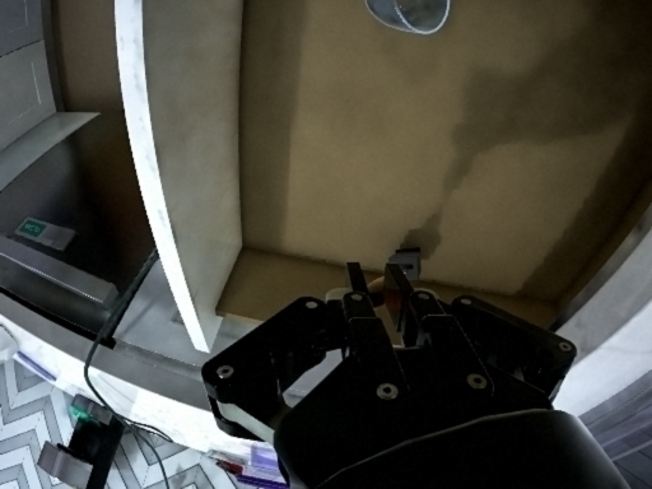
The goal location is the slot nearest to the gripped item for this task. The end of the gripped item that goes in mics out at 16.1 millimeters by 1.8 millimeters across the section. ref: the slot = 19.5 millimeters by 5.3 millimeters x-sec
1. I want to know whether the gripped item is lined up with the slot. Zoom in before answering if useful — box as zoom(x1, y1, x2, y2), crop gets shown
zoom(350, 210, 480, 340)
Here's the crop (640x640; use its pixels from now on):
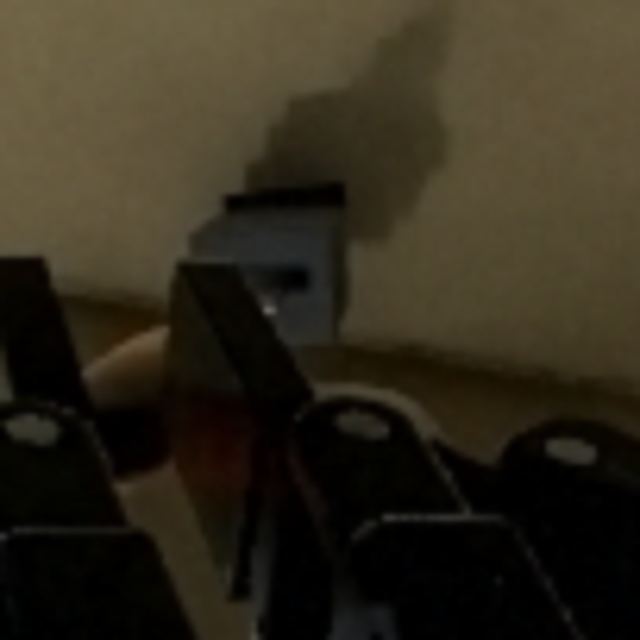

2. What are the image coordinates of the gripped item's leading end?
[250, 292]

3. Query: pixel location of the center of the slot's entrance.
[263, 279]

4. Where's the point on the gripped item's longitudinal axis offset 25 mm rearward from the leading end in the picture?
[232, 311]

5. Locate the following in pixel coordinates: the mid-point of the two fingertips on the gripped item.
[101, 343]

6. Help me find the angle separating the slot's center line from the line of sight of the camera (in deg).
10

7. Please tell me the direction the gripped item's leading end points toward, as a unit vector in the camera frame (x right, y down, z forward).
[0.36, -0.06, 0.93]

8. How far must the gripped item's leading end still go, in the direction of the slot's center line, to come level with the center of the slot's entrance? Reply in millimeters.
Unclear from nearly end-on: about 4 to 38 mm. A side view would help.

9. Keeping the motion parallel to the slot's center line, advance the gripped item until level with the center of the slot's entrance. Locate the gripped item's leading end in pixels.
[257, 284]

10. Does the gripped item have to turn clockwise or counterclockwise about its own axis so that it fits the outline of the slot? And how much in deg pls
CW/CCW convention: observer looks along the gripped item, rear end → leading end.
0 degrees

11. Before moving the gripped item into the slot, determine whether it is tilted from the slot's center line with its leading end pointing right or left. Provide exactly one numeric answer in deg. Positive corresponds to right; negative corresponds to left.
1

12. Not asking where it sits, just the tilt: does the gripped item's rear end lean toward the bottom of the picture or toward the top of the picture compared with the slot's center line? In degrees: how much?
0 degrees

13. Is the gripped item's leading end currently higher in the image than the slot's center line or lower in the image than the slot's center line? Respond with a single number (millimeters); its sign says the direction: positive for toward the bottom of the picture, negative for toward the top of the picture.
1.0

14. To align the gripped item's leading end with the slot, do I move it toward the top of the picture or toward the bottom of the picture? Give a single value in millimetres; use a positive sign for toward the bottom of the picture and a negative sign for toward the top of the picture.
-1.0
